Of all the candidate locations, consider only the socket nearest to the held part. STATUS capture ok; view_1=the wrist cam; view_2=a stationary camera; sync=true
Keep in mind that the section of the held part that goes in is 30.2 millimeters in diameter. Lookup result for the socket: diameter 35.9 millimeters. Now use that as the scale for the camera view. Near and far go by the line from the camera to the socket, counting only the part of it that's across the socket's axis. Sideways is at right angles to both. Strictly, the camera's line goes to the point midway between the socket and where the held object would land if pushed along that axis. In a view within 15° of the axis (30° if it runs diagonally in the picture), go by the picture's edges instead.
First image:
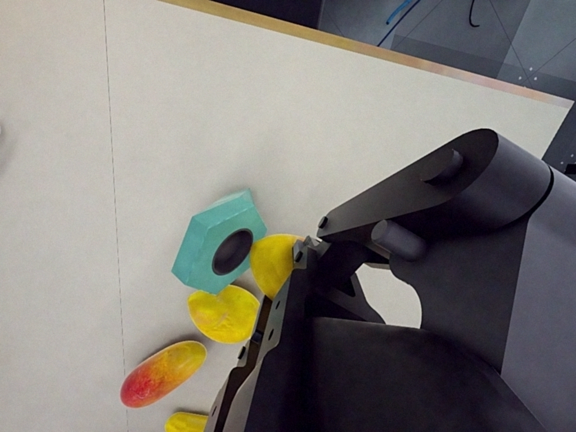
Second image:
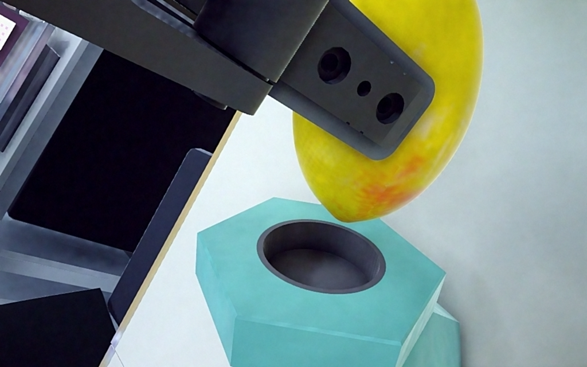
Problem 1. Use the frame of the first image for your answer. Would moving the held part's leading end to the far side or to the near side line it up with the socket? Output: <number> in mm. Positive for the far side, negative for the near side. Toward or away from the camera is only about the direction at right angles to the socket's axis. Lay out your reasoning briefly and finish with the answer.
The first image: leading end at (252, 244), socket at (234, 251)
The second image: leading end at (342, 220), socket at (321, 251)
Let g be the gap along the axis, d the offset away from the first image's camera, and s the offset downward in the first image
s ≈ -11.9 mm
In the first image it looks 7.8 mm out along the axis: 0.85 g + 0.53 d + 0.03 s = 7.8
In the second image it looks 5.0 mm across the axis (right is positive): 0.98 d + 0.18 s = 5.0
Solving: g = 5.1 mm, d = 7.3 mm
So: -7.3
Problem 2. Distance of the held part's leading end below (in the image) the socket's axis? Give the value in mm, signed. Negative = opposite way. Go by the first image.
-11.9
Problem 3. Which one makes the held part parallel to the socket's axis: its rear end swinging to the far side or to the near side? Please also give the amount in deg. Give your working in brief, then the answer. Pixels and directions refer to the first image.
If it were straight, the held part would be seen about 61° from end-on
It's seen about 66° from end-on
Its rear end leans 66 - 61 = 5° to the far side, so its leading end points to the near side
So: Near side, 5 degrees
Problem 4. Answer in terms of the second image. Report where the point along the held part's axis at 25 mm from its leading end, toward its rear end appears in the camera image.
(365, 149)
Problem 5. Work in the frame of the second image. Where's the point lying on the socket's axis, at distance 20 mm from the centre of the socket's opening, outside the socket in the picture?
(332, 191)
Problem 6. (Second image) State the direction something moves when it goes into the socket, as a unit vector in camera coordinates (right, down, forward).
[-0.13, 0.91, 0.39]
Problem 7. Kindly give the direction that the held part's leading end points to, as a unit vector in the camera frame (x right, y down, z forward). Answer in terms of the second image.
[-0.23, 0.89, 0.39]
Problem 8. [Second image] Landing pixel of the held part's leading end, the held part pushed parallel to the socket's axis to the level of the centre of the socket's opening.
(339, 233)
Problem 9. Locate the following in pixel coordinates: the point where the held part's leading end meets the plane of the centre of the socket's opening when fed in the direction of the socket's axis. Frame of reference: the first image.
(248, 241)
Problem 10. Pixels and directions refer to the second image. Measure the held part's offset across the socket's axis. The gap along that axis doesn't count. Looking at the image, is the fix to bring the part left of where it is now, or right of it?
The fix is to bring it left.
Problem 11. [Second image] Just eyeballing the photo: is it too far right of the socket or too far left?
It's too far right.
